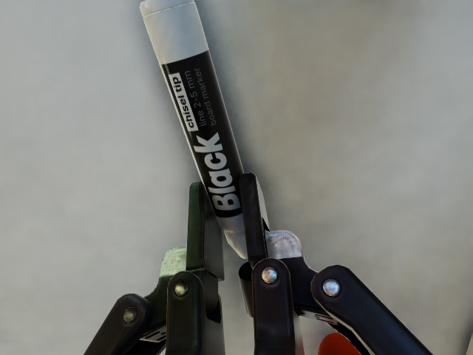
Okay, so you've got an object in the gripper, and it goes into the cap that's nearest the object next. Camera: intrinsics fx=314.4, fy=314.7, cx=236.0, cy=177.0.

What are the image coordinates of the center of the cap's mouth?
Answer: [253, 270]

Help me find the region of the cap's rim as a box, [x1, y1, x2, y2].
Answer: [238, 260, 267, 281]

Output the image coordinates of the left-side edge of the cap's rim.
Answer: [238, 274]

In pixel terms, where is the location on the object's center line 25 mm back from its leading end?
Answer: [233, 210]

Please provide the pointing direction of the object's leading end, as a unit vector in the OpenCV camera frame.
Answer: [0.26, 0.85, 0.45]

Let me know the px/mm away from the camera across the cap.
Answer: 1.4

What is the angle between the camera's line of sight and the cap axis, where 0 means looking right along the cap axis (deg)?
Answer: 49

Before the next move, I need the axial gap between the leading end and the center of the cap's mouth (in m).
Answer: 0.011

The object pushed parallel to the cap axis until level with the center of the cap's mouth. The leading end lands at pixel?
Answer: [252, 270]

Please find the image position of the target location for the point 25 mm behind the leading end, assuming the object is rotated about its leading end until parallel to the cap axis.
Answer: [235, 208]

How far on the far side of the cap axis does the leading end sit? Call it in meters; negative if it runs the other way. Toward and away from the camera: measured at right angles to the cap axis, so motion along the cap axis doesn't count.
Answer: 0.000

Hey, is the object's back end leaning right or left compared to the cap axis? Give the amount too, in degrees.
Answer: 2° left

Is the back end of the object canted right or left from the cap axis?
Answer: left

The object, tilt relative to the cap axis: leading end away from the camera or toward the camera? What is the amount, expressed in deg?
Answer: 3° away

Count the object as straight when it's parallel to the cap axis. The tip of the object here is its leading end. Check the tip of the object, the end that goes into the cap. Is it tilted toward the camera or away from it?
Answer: Away from it

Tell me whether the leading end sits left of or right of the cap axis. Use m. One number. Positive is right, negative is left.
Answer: 0.000

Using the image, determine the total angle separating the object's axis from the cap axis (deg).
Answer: 3
